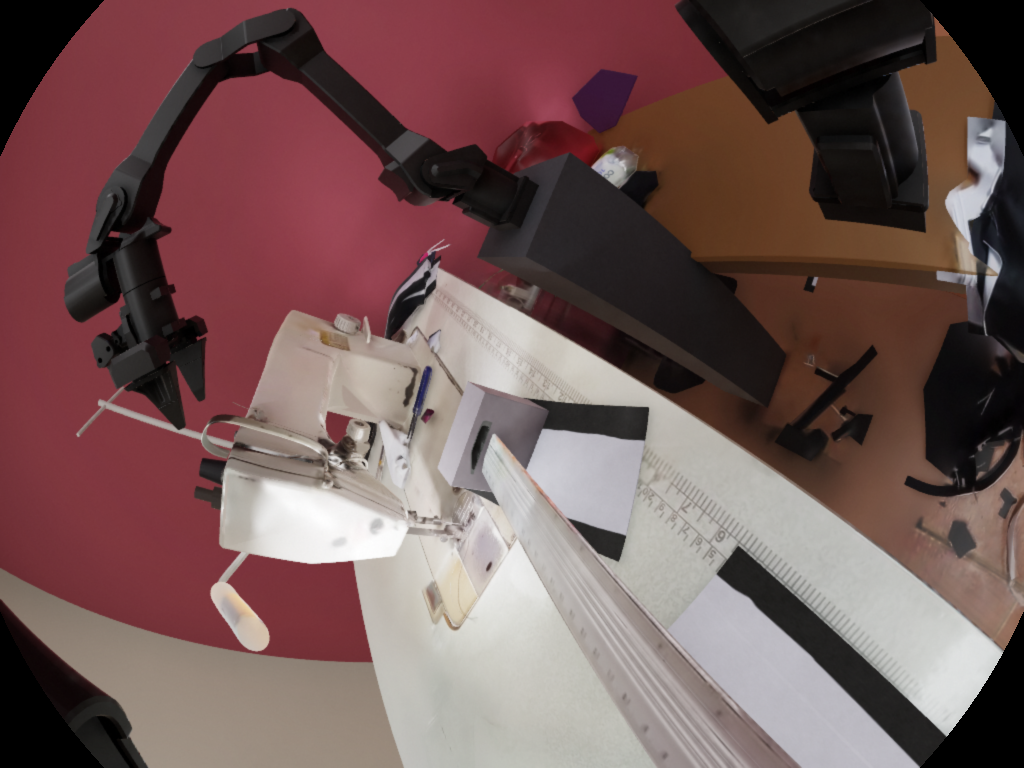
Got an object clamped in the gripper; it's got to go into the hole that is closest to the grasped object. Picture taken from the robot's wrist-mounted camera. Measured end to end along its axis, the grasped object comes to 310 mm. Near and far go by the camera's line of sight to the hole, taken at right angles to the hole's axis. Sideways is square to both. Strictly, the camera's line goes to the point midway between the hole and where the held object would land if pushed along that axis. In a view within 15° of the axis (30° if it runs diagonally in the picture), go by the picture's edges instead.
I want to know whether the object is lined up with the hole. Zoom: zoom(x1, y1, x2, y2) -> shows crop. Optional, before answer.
zoom(430, 410, 580, 560)
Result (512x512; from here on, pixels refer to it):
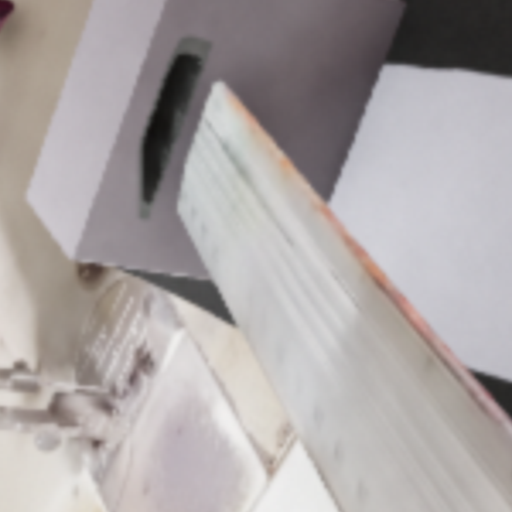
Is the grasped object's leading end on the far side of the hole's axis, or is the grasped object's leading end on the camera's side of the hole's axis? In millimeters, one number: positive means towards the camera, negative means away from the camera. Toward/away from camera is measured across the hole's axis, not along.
-6
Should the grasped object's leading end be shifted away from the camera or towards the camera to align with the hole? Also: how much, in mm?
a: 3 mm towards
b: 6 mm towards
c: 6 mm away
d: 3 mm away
b
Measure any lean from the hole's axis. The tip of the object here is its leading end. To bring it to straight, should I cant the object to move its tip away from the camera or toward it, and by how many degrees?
Tip toward the camera, 14.2°
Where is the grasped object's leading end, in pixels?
[196, 145]
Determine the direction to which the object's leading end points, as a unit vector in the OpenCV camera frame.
[-0.25, -0.14, 0.96]
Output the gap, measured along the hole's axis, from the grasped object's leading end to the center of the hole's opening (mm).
5 mm
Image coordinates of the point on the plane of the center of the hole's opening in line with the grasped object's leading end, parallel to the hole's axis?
[187, 136]
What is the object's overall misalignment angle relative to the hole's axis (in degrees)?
15.1°
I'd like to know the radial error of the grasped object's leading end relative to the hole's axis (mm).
6 mm
